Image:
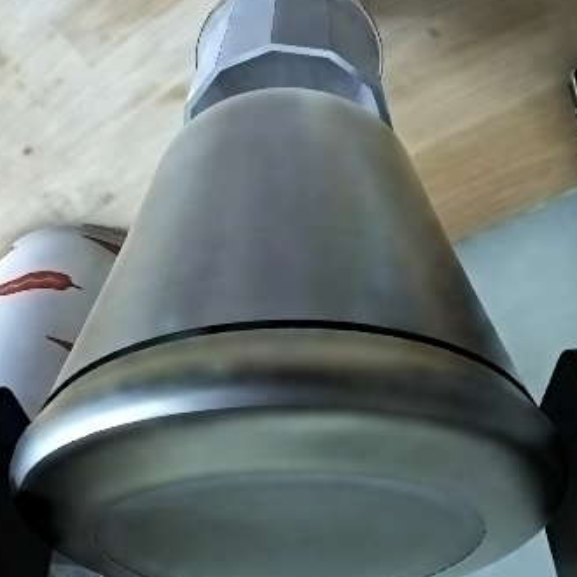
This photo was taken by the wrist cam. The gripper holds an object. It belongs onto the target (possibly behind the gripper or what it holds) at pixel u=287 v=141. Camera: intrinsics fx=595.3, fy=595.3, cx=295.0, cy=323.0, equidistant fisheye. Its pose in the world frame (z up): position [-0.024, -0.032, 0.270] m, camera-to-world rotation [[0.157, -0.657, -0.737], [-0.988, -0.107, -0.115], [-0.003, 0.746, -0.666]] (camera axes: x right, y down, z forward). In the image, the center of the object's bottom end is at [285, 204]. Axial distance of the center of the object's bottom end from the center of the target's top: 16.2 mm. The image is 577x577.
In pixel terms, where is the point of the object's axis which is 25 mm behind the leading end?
[286, 308]
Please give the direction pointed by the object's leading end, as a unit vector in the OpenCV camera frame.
[-0.02, -0.76, 0.65]
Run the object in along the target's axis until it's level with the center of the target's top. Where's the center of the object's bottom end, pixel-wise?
[287, 157]
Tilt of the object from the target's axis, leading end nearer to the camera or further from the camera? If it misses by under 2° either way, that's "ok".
ok
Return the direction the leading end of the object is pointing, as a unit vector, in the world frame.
[0.02, 0.03, -1.00]
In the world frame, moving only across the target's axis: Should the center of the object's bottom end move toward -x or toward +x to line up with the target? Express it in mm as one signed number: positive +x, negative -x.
3.6
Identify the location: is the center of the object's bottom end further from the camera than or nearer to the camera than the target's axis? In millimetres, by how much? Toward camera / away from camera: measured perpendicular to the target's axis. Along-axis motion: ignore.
3.6 mm further
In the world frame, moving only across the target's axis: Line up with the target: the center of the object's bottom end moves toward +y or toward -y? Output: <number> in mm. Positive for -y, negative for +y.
-0.5
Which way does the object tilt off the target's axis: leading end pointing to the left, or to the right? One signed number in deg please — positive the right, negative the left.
-1
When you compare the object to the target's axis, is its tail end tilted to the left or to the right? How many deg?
1° right
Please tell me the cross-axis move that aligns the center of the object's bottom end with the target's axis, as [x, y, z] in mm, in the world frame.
[3.6, 0.5, 0.0]
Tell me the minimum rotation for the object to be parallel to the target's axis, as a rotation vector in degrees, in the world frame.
[-1, 1, 0]
